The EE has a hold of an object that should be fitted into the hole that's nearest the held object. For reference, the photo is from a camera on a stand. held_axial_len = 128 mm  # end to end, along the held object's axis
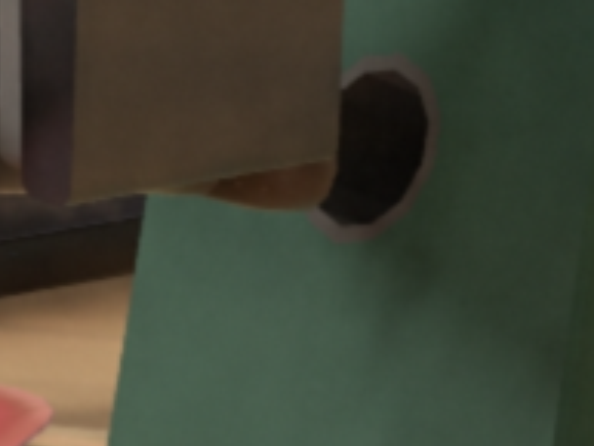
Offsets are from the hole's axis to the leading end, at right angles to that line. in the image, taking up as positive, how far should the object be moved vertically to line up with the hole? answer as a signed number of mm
+2.0 mm
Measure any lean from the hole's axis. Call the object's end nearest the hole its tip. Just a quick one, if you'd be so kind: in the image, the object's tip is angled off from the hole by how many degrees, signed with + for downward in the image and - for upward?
-13°
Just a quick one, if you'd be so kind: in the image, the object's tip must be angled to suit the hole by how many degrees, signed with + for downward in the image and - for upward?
+13°
